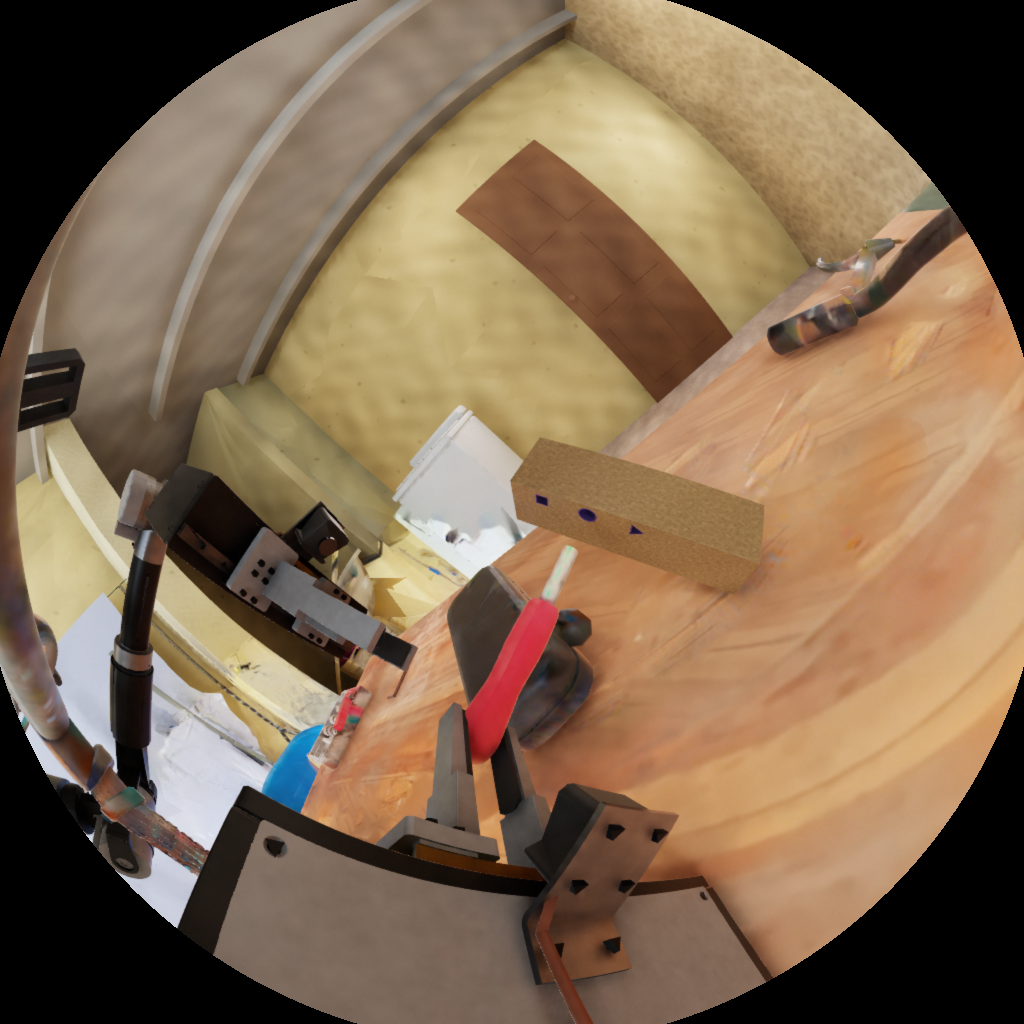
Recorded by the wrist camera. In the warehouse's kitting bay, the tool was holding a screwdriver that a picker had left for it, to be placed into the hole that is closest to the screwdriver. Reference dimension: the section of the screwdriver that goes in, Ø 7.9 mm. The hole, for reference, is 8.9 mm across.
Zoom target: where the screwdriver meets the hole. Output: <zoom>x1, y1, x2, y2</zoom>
<zoom>520, 500, 640, 620</zoom>
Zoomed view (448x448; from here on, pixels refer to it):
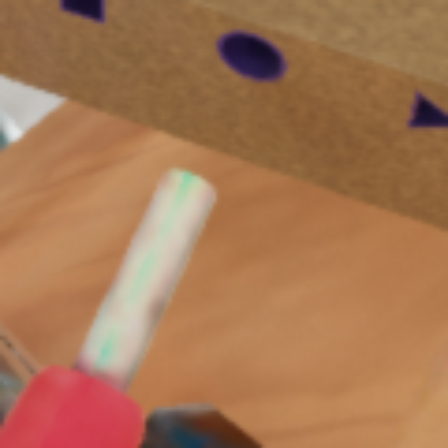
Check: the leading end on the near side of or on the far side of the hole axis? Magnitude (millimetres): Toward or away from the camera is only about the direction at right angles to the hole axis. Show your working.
Leading end at [190, 183], hole at [251, 56]
Gap along the axis ≈ 20.4 mm
Pushed straight in, it lands at [245, 70]
Its miss has a component of 15.5 px to the far side
Scale that way ≈ 4.11 px/mm
Offset = 15.5 / 4.11 = 3.8 mm
Final answer: Far side, 3.8 mm
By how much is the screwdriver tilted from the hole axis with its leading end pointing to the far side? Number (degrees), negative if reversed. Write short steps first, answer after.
If it were straight, the screwdriver would be seen about 60° from end-on
It's seen about 68° from end-on
Its rear end leans 68 - 60 = 8° to the far side, so its leading end points to the near side
Final answer: -8
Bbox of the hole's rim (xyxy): [221, 34, 281, 77]
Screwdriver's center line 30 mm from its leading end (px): [95, 382]
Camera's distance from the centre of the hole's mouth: 19.3 cm
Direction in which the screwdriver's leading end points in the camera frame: [0.45, -0.80, 0.39]
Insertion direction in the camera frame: [0.46, -0.73, 0.50]
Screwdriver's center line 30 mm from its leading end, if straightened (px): [96, 372]
